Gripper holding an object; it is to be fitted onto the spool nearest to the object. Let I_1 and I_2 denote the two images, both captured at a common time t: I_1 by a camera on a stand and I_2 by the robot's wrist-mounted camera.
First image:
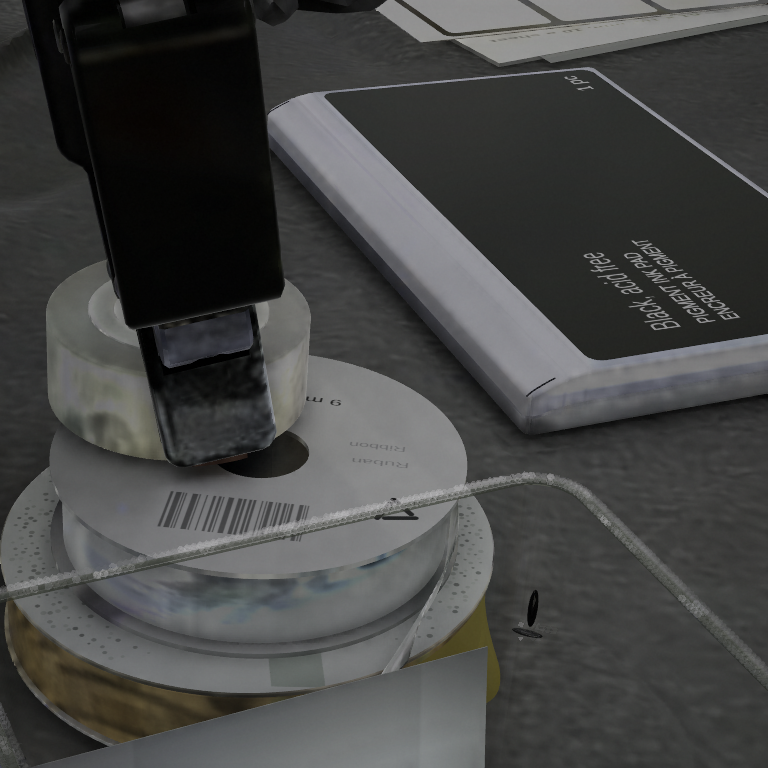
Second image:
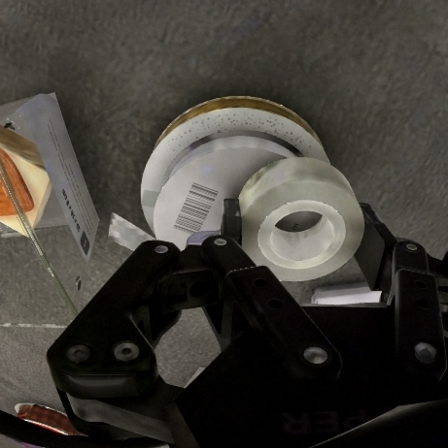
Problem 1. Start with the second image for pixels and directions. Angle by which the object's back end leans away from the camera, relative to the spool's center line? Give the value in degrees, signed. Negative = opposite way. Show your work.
If it were straight, the object would be seen about 36° from end-on
It's seen about 36° from end-on
Its back end leans 36 - 36 = 0°
Final answer: 0
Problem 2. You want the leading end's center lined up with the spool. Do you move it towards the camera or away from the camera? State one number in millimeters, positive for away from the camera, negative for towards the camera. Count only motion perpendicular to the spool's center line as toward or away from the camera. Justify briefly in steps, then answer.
The second image: leading end at [293, 209], spool at [241, 228]
The first image: leading end at [179, 394], spool at [260, 450]
Let g be the gap along the axis, d the offset away from the second image's camera, and s the offset to the right in the second image
s ≈ 24.9 mm
In the second image it looks -7.8 mm out along the axis: 0.61 g + 0.79 d - 0.09 s = -7.8
In the first image it looks -17.2 mm across the axis (right is positive): 0.91 d - 0.41 s = -17.2
Solving: g = 0.8 mm, d = -7.7 mm
Final answer: +7.7
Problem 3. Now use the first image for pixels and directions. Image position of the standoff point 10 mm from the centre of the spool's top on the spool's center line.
[261, 407]
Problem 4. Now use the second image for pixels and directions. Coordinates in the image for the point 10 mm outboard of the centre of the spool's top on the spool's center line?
[241, 242]
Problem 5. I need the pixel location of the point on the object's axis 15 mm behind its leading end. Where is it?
[298, 229]
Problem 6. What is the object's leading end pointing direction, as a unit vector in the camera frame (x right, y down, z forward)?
[0.03, -0.55, 0.84]
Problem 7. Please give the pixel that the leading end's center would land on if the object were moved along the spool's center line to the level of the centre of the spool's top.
[293, 208]
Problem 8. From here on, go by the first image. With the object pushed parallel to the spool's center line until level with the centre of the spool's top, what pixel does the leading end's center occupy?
[179, 397]
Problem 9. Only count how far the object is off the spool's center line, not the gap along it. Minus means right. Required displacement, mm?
-16.6 mm
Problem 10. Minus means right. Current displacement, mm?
16.6 mm
